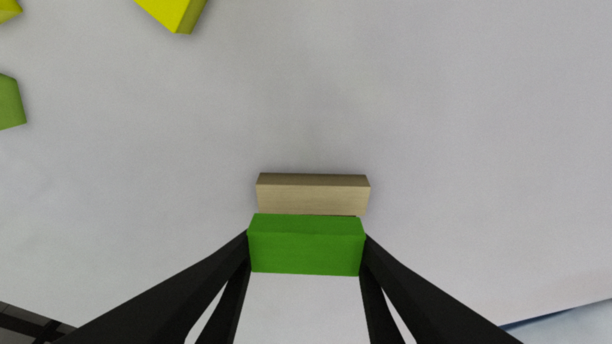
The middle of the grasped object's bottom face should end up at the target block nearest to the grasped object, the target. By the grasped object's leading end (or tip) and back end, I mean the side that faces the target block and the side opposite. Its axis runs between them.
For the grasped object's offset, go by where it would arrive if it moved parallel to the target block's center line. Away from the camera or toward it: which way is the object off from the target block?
away

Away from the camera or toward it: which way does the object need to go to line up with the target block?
toward

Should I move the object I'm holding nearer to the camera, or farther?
I should move it nearer.

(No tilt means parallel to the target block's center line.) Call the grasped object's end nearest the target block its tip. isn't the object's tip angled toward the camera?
no

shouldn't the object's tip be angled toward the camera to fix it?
yes

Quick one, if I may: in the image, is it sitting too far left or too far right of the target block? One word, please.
left
